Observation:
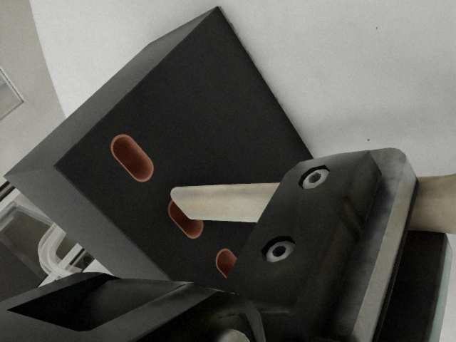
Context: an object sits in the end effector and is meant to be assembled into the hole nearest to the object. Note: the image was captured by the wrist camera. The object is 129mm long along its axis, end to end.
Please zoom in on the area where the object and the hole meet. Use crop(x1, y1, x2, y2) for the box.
crop(100, 80, 300, 280)
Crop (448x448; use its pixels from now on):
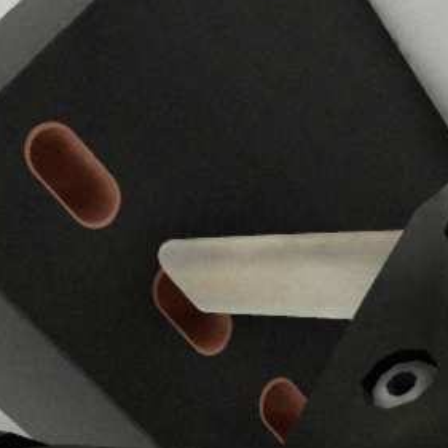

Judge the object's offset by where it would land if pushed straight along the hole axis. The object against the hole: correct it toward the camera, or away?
away

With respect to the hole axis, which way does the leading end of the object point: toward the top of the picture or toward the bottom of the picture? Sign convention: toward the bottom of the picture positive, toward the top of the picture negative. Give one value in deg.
-1

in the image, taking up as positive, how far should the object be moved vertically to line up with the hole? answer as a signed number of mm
-4.7 mm
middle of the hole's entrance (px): (193, 308)
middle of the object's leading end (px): (186, 276)
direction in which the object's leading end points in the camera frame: [-0.67, 0.05, 0.74]

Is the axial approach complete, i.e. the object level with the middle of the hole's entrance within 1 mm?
no
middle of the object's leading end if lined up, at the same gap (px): (214, 309)
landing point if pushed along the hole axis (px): (165, 276)
